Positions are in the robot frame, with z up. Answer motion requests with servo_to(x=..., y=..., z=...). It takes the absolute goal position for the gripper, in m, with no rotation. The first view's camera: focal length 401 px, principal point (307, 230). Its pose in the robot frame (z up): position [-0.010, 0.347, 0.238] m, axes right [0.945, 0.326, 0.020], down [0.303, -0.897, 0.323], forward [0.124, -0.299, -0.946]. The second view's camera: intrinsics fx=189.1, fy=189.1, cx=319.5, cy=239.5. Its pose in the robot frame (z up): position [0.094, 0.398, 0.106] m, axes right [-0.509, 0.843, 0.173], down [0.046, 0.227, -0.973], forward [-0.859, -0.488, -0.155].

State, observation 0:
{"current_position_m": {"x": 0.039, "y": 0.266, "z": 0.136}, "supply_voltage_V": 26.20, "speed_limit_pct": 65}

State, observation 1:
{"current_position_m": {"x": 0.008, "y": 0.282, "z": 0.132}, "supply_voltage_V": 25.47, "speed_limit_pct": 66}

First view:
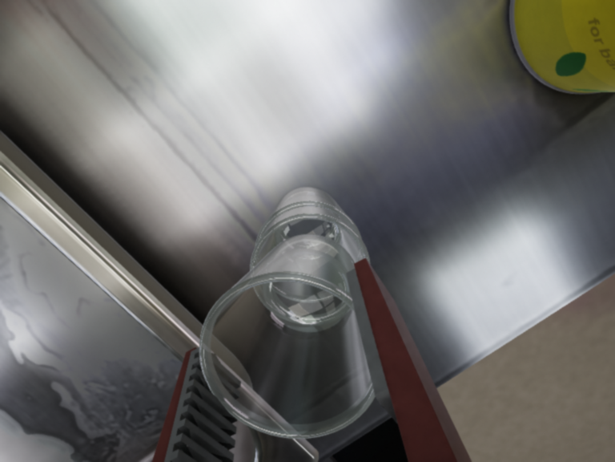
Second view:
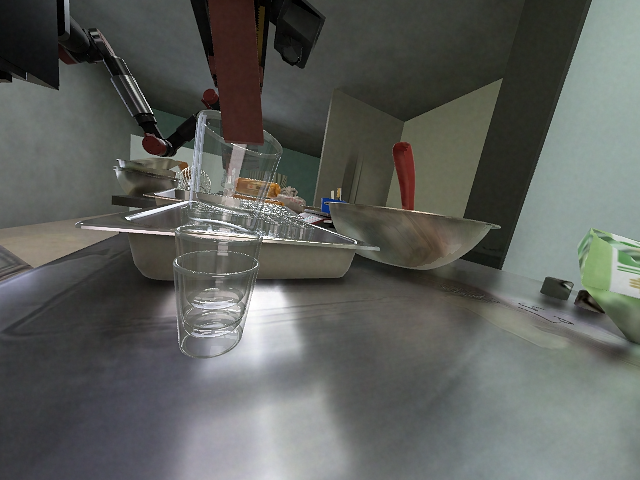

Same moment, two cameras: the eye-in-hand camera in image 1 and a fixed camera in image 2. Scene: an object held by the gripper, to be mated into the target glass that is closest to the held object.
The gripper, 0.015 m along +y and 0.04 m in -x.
servo_to(x=-0.032, y=0.297, z=0.132)
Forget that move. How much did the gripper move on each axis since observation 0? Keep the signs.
{"x": -0.031, "y": 0.016, "z": -0.004}
